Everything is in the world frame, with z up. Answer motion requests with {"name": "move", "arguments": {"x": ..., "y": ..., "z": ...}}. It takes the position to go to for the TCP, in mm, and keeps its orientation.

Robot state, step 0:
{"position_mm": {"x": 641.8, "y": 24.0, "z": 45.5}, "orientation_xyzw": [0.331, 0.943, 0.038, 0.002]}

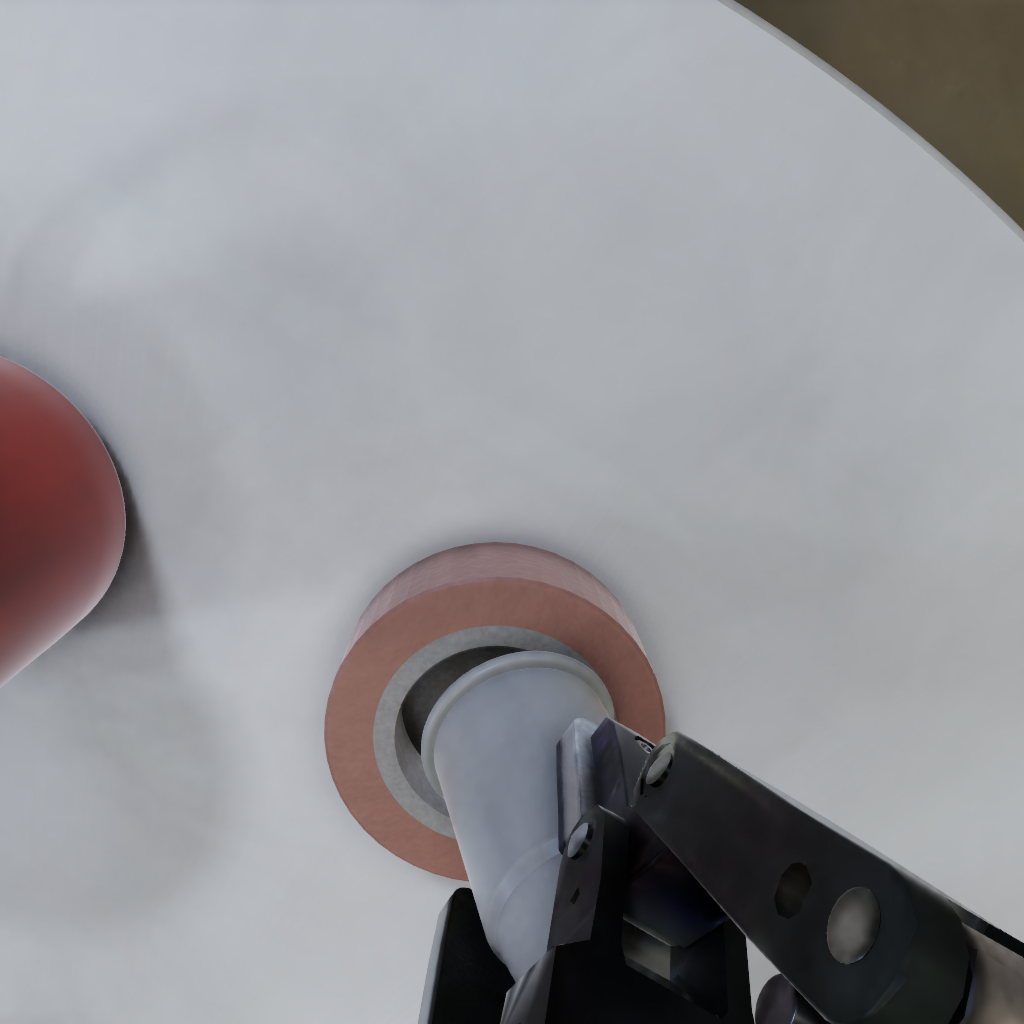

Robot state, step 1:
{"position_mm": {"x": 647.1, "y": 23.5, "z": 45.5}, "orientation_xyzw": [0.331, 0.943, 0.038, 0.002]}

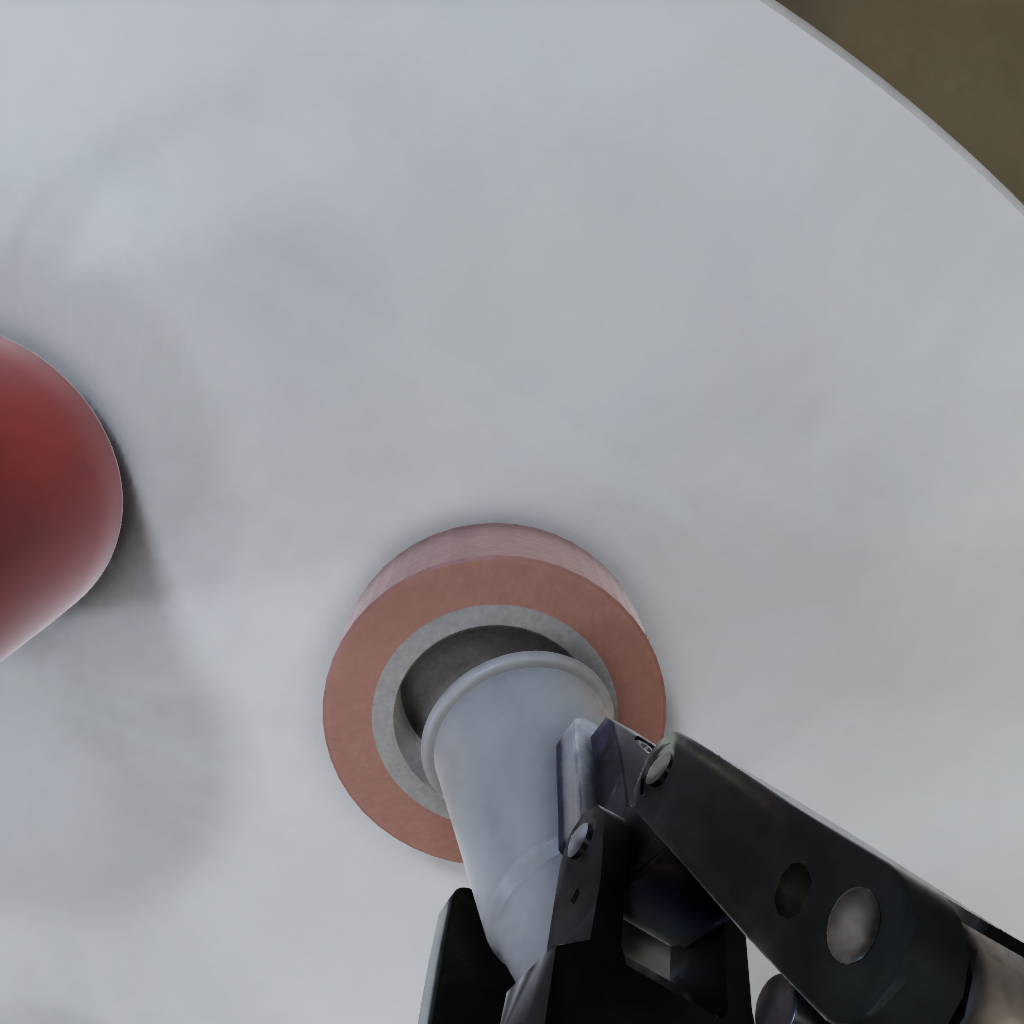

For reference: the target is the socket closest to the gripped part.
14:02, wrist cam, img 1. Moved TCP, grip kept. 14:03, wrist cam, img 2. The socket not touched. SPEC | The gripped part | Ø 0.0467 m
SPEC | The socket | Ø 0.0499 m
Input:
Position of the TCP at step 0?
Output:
{"x": 641.8, "y": 24.0, "z": 45.5}
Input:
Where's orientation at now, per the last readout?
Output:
[0.331, 0.943, 0.038, 0.002]
